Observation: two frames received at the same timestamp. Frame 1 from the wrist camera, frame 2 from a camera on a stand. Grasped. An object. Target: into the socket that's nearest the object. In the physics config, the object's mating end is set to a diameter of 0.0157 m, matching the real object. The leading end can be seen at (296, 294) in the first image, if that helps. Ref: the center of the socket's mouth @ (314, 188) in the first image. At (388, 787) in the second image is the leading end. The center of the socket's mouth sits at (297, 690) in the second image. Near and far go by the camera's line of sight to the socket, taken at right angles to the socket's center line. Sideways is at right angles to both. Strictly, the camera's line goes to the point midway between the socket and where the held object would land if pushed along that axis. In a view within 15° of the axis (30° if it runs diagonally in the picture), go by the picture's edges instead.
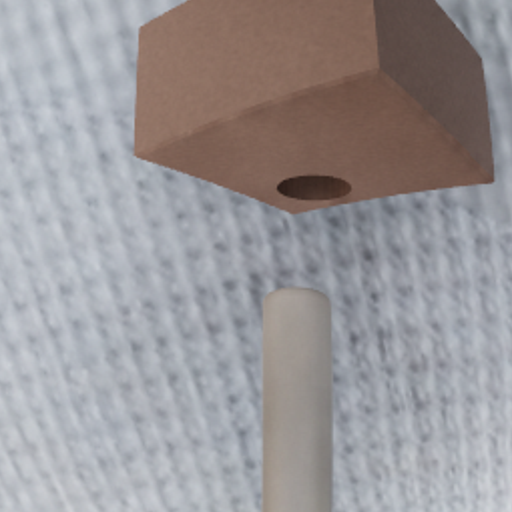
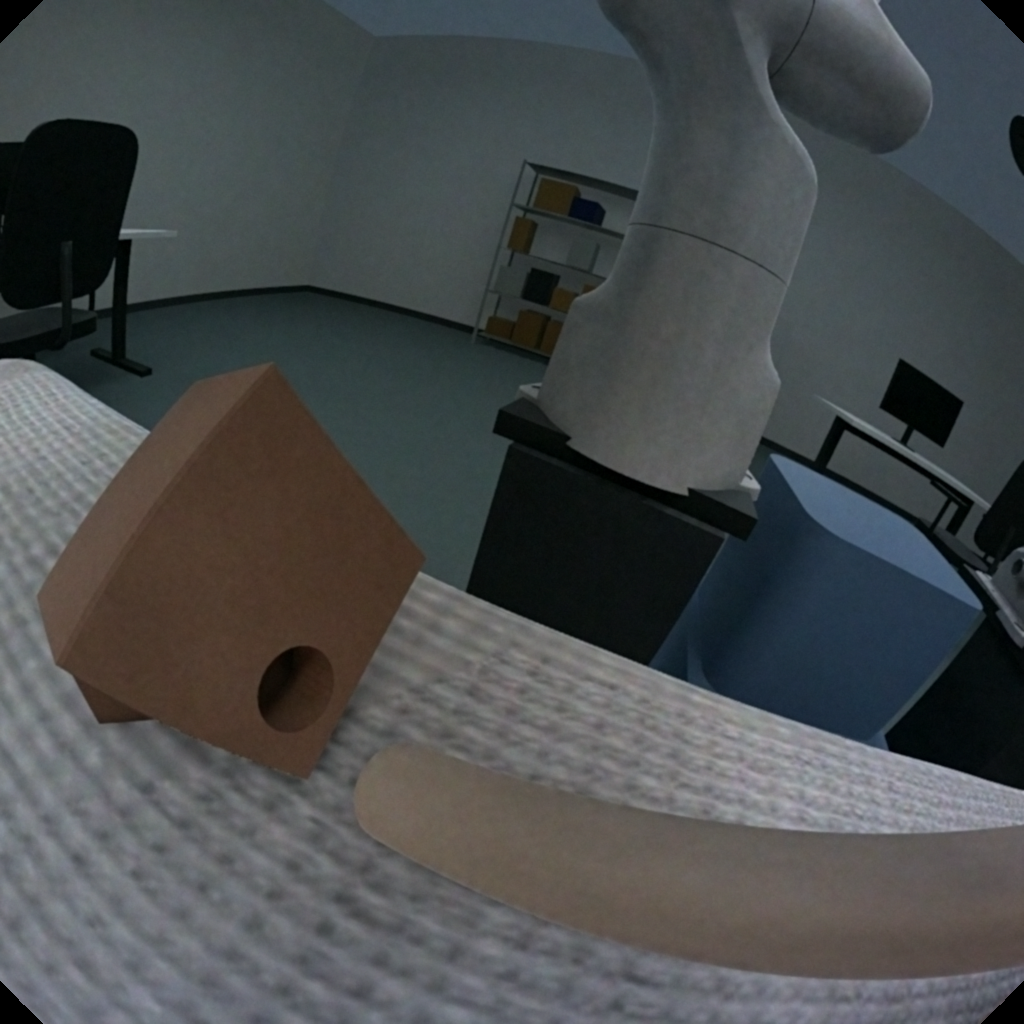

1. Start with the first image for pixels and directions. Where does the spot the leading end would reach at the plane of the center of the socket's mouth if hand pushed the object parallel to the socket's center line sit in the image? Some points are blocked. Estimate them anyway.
(295, 194)
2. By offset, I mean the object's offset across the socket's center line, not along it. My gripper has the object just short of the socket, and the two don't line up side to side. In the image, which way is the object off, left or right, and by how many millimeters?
Left, 4.4 mm
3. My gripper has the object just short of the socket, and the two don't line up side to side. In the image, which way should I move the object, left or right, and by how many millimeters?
Right, 4.4 mm
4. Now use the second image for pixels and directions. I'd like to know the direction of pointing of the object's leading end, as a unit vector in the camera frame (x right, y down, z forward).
[-0.84, 0.02, 0.54]
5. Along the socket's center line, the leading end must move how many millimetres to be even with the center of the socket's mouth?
25.3 mm
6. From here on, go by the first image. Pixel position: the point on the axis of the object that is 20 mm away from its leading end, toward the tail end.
(297, 378)
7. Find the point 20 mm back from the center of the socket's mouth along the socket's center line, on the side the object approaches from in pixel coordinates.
(316, 269)
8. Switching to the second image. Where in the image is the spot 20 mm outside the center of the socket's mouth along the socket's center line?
(376, 737)
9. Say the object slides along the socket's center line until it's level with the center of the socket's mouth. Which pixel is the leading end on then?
(285, 719)
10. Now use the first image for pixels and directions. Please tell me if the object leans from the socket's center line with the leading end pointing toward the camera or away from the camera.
away
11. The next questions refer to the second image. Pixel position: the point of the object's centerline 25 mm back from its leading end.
(543, 850)
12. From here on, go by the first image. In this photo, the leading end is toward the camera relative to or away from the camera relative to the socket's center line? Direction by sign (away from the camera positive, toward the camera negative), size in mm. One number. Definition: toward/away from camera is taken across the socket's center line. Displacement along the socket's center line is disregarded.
3.7
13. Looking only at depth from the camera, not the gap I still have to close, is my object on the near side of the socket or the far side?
It's on the far side.
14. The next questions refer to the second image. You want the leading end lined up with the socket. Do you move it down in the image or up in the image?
up
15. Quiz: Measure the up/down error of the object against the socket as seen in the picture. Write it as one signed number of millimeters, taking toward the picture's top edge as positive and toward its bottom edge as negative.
-5.6 mm
